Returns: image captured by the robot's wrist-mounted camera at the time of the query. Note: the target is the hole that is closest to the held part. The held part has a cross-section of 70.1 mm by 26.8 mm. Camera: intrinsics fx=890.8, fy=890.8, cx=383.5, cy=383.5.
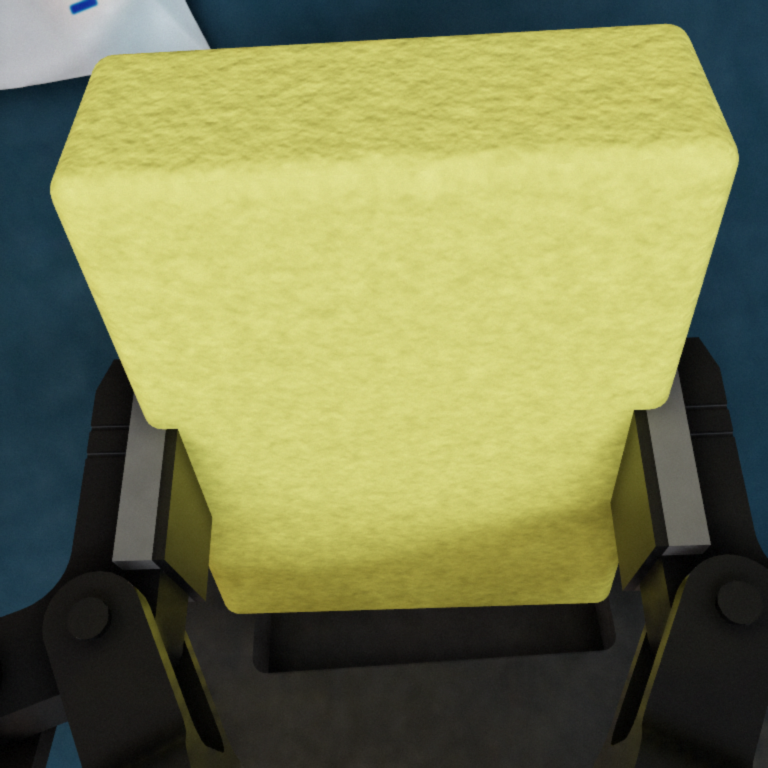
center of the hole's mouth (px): [428, 591]
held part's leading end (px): [414, 548]
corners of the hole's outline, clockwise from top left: [259, 539], [591, 515], [619, 649], [251, 674]
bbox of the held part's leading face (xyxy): [227, 485, 608, 617]
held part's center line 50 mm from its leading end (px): [404, 381]
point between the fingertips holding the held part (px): [404, 347]
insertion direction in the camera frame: [0.09, 0.62, 0.78]
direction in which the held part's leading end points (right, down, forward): [0.06, 0.64, 0.77]
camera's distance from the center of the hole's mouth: 19.4 cm
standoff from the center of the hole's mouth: 22 mm
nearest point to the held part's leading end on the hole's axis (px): [423, 540]
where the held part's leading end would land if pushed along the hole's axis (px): [420, 599]
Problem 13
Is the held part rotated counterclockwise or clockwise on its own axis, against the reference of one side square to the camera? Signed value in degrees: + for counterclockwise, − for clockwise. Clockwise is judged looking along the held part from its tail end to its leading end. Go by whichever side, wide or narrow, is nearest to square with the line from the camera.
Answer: -1
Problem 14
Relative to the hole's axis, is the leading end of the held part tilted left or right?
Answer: left
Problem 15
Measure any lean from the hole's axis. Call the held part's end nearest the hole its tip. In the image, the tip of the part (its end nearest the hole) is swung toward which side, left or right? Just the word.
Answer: left
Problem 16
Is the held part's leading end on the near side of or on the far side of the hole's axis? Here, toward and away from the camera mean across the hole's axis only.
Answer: near side
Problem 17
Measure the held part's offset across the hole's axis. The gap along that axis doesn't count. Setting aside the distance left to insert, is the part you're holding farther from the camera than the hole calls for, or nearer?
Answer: Nearer
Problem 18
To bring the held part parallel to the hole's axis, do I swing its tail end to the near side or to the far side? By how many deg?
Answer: near side, 1°
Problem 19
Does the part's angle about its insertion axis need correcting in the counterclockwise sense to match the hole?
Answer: Yes.
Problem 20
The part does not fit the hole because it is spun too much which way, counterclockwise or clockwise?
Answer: clockwise
